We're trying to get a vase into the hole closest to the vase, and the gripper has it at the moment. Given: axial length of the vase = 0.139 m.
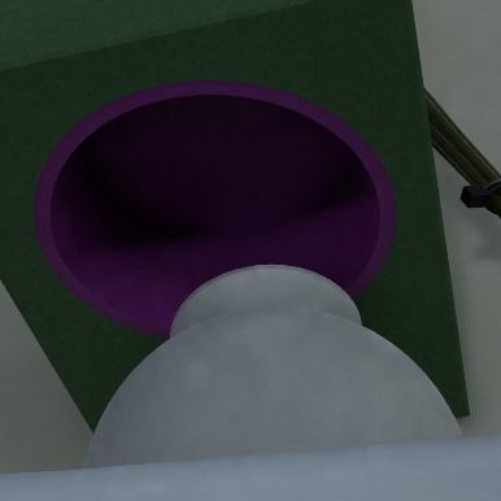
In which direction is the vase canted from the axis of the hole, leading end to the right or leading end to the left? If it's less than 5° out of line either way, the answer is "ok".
ok
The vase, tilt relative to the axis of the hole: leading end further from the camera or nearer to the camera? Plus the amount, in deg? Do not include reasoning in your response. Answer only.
6° further
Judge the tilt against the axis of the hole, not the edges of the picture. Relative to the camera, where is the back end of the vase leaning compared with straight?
Toward the camera
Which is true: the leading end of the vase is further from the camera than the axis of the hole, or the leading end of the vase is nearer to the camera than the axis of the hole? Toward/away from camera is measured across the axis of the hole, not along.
further
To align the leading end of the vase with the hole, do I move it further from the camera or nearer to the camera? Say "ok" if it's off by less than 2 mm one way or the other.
nearer
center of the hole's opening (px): x=215, y=229
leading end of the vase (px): x=266, y=338
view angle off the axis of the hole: 42°
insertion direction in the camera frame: [0.00, -0.67, 0.74]
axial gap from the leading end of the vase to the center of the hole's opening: 15 mm
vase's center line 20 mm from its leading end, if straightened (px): x=267, y=406
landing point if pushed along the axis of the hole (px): x=265, y=292
